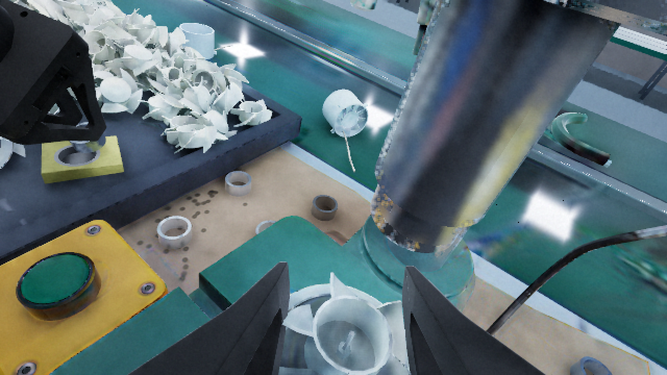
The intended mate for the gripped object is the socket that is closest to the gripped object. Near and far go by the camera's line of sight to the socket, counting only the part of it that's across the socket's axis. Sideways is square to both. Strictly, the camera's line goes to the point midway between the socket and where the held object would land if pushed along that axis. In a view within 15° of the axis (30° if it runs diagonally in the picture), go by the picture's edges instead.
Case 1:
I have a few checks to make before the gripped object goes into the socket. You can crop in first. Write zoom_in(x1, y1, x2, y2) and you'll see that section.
zoom_in(40, 80, 160, 200)
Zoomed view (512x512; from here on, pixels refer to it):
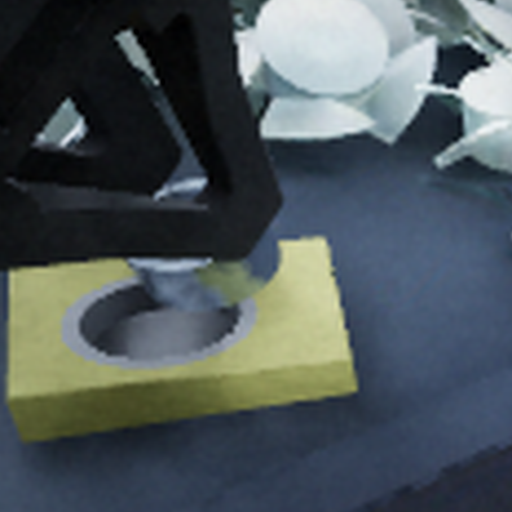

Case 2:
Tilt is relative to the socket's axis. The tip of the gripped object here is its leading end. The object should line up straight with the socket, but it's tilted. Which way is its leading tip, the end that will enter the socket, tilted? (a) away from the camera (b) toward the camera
a

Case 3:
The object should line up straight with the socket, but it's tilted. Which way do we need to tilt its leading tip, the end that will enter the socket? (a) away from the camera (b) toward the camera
b

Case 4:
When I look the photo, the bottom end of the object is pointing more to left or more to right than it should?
right

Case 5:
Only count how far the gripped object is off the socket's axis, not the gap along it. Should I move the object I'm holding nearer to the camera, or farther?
I should move it nearer.

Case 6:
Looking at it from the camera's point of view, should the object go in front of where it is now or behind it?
front
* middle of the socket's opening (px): x=161, y=318
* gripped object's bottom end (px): x=213, y=265
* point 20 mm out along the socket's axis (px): x=135, y=228
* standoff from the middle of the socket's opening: 6 mm
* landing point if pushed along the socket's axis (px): x=219, y=291
